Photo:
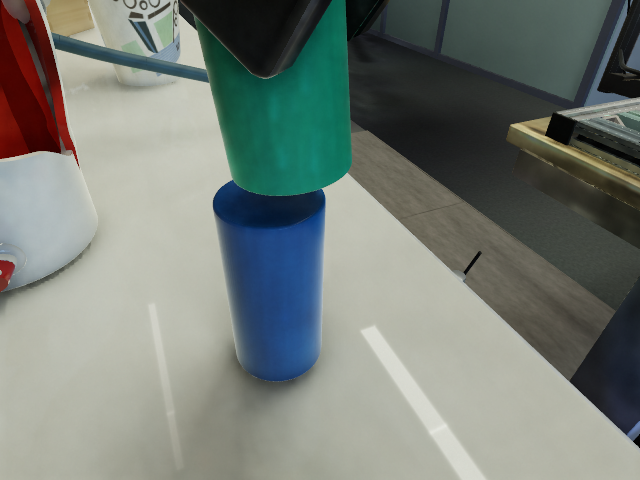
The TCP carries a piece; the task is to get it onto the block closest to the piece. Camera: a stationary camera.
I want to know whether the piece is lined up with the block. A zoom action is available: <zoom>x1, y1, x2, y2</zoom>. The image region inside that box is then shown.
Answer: <zoom>130, 0, 450, 320</zoom>
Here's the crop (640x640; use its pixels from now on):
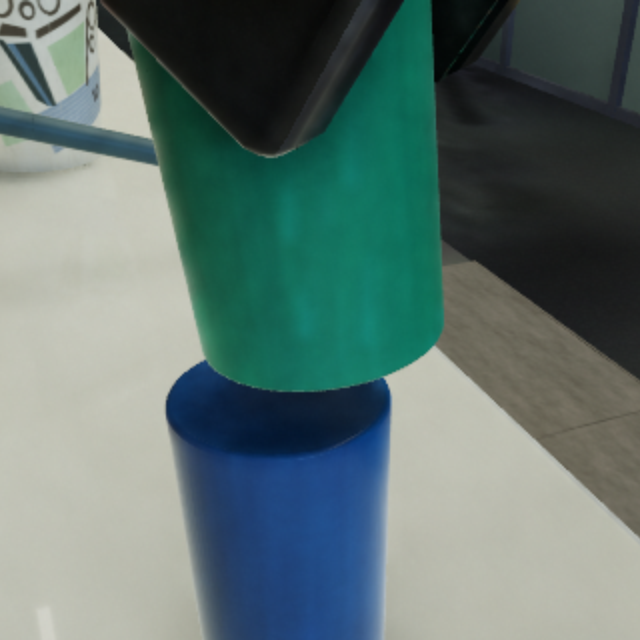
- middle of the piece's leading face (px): [323, 332]
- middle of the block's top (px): [279, 392]
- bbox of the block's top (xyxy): [165, 340, 392, 458]
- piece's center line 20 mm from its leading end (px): [300, 165]
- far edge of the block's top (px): [279, 340]
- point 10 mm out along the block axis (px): [274, 323]
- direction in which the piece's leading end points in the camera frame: [0.08, 0.80, 0.59]
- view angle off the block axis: 59 degrees
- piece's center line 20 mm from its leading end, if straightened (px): [319, 165]
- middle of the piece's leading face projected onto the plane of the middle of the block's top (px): [325, 401]

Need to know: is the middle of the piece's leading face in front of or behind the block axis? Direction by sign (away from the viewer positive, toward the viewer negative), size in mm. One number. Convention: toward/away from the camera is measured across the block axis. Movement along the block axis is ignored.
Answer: -2.6

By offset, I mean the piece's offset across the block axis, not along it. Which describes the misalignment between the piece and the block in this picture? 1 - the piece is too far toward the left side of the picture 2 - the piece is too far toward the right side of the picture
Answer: 2

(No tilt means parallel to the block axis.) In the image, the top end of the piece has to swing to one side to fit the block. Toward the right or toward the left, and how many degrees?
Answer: Toward the right, 6°

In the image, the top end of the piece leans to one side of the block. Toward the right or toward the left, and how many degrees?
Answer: Toward the left, 6°
